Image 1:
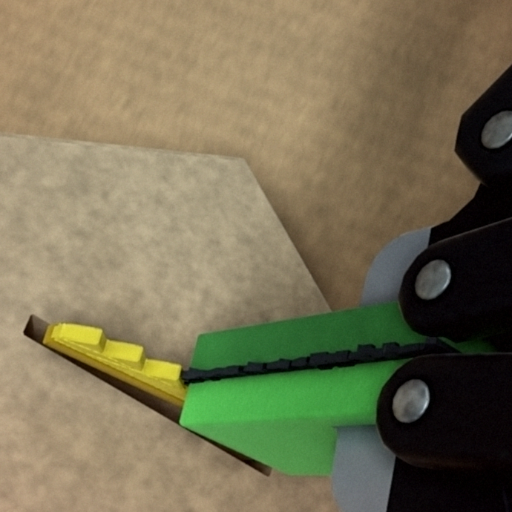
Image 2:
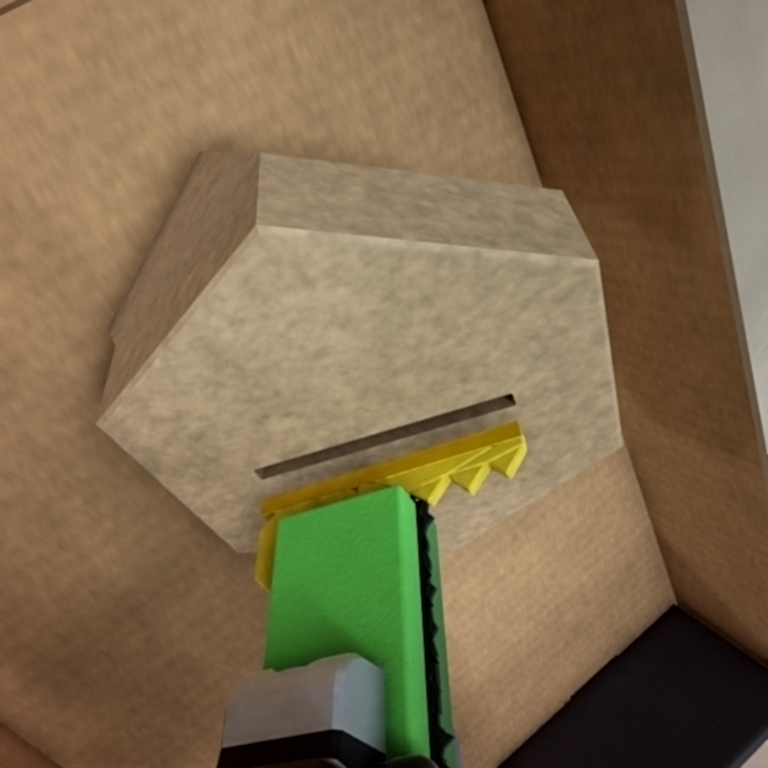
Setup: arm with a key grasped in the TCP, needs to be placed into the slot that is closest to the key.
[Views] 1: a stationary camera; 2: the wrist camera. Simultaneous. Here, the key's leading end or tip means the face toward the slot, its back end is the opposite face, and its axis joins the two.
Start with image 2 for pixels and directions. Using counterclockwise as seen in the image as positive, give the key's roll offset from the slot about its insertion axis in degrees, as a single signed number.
6
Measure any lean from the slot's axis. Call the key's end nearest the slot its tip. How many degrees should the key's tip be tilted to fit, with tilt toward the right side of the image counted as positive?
-4°
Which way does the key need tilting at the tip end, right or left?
Left
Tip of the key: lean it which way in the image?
Left
